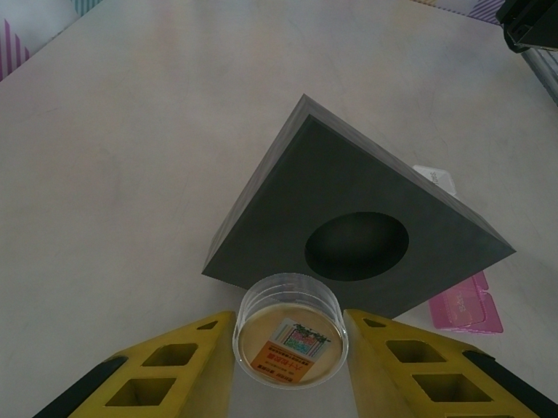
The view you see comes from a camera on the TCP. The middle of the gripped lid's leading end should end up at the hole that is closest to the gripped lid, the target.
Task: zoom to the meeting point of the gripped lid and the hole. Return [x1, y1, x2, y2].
[130, 108, 440, 418]
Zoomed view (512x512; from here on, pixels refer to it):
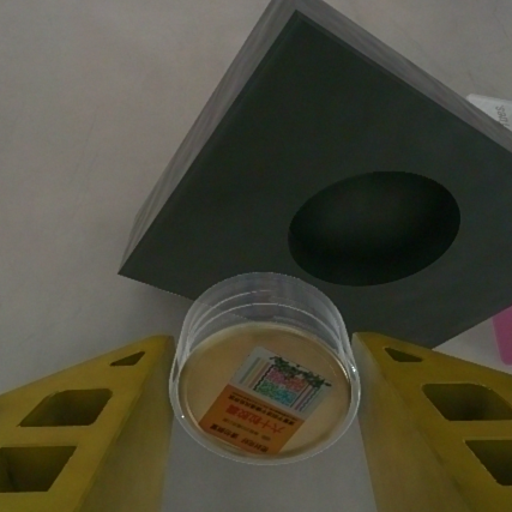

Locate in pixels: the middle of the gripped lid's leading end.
[263, 343]

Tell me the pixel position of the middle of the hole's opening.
[371, 236]

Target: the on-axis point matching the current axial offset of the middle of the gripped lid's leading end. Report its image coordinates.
[390, 295]

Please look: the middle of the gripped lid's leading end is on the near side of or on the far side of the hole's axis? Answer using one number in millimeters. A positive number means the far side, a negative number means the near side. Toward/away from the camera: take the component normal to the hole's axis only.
14

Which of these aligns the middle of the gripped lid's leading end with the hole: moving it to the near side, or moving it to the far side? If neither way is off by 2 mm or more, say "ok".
Near side

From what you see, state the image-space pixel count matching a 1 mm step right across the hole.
4.4

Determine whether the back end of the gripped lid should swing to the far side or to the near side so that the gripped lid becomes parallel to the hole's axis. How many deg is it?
20° to the far side

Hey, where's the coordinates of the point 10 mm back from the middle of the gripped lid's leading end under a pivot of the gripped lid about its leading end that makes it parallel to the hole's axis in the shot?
[264, 388]

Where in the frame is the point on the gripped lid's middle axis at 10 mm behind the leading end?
[263, 377]

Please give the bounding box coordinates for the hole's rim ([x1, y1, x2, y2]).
[287, 171, 460, 286]

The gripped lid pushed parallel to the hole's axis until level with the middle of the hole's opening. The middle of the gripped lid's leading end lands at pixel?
[262, 285]

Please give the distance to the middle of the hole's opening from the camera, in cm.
10.0 cm

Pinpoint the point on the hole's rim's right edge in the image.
[459, 225]

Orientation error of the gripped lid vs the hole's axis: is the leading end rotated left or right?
Left

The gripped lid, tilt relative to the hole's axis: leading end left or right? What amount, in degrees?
2° left
